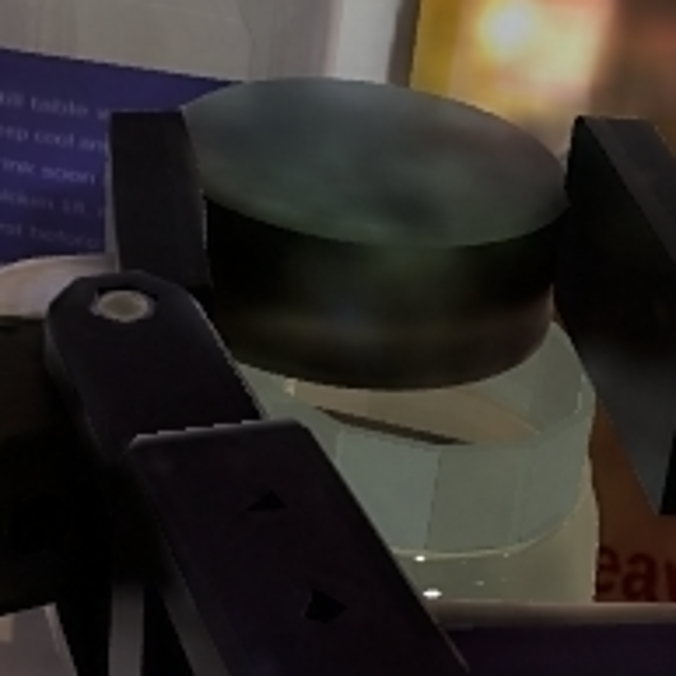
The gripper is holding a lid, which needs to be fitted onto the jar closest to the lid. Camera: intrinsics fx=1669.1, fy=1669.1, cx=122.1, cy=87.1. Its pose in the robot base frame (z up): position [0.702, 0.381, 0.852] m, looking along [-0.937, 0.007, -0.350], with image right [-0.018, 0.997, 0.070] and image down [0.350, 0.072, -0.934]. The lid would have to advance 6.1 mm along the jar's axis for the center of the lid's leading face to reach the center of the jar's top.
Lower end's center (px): (342, 284)
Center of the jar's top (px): (415, 352)
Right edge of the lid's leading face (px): (554, 319)
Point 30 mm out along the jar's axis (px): (453, 93)
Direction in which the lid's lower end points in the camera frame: [-0.08, 0.94, 0.34]
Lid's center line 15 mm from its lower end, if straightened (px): (359, 157)

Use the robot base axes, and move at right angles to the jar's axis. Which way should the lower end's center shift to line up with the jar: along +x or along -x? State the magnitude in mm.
+x, 2.8 mm

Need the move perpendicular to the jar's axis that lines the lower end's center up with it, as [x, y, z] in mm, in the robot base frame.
[2.8, 8.3, 0.0]

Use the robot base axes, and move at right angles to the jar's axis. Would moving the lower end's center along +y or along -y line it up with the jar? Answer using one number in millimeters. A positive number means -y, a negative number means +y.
-8.3

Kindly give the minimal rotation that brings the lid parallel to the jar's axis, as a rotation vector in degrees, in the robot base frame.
[0, 0, 0]

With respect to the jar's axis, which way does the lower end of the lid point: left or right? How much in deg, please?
Left, 0.4°

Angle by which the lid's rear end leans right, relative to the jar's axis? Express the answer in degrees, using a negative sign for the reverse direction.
0.4

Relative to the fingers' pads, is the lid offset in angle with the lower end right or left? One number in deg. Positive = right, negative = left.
-3.1
